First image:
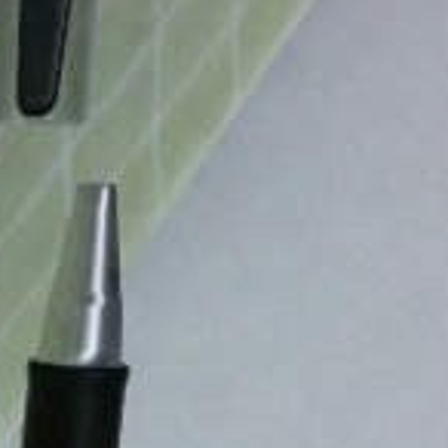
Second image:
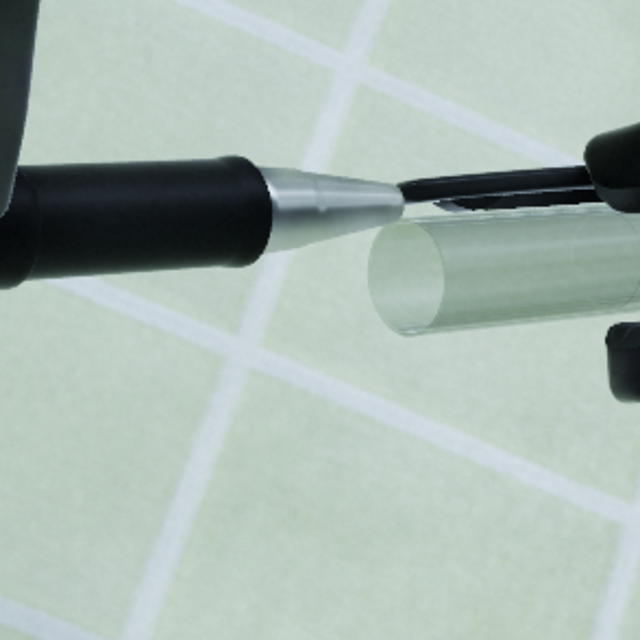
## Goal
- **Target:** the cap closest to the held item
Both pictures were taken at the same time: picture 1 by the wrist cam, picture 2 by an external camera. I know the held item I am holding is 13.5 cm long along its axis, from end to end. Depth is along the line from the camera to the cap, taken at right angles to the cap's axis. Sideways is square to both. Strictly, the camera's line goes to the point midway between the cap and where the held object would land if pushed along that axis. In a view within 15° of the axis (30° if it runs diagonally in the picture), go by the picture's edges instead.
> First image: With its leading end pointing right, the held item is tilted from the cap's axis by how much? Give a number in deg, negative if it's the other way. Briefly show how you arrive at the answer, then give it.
Leading end at (96, 183)
20 mm back along its center line: (72, 413)
If it were straight, that would be at (73, 413)
The difference has a component of 1.2 px left
At about 12.12 px/mm, that's 1.2 / 12.12 = 0.1 mm
Its tail end leans asin(0.1 / 20) = 0° that way
=> 0
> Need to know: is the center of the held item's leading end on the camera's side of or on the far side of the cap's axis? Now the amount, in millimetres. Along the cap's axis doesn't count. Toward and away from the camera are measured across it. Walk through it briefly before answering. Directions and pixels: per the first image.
The first image: leading end at (96, 183), cap at (31, 123)
The second image: leading end at (393, 203), cap at (405, 277)
Let g be the gap along the axis, d the offset away from the first image's camera, and s the offset to the right in the first image
s ≈ 5.9 mm
In the first image it looks 5.0 mm out along the axis: 1.0 g + 0.06 d = 5.0
In the second image it looks -5.9 mm across the axis (down is positive): 1.0 d - 0.09 s = -5.9
Solving: g = 5.3 mm, d = -5.4 mm
=> camera's side, 5.4 mm
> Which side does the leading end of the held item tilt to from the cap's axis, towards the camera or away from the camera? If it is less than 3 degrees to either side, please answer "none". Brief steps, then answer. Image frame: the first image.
Leading end at (96, 183)
20 mm back along its center line: (72, 413)
If it were straight, that would be at (73, 413)
The difference has a component of 0.3 px towards the camera
At about 1.69 px/mm, that's 0.3 / 1.69 = 0.2 mm
Its tail end leans asin(0.2 / 20) = 1° that way, so its leading end points away from the camera
=> none
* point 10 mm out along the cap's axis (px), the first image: (21, 235)
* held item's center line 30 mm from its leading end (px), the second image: (80, 219)
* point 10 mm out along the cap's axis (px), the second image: (310, 285)
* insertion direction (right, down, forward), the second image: [0.71, -0.12, 0.69]
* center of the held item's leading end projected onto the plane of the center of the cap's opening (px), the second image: (443, 200)
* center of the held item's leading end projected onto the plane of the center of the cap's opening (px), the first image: (103, 119)
